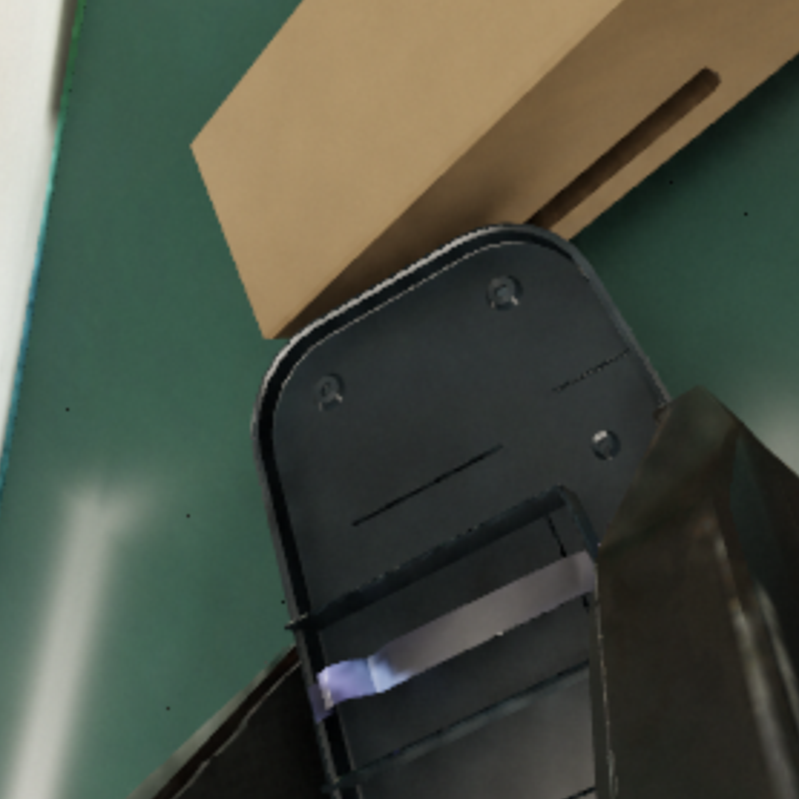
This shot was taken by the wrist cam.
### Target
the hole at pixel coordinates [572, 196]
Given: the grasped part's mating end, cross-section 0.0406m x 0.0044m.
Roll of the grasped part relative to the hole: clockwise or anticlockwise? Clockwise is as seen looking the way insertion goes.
Clockwise

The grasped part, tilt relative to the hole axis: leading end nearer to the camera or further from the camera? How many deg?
9.9° further

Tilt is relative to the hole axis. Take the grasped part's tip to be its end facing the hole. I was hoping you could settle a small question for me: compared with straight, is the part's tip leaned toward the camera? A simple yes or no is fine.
No

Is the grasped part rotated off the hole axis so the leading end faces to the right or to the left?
Right

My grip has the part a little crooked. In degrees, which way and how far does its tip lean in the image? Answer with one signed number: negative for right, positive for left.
-2.2°

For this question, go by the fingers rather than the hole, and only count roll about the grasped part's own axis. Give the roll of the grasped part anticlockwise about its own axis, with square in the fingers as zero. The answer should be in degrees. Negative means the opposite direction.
-15.4

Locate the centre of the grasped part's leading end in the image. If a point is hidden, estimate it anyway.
(390, 286)

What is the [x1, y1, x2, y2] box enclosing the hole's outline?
[445, 66, 719, 296]

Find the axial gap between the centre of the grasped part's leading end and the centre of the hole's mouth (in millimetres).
1.8

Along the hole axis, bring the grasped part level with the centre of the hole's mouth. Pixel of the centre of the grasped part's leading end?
(383, 273)

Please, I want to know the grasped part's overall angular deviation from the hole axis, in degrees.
10.2
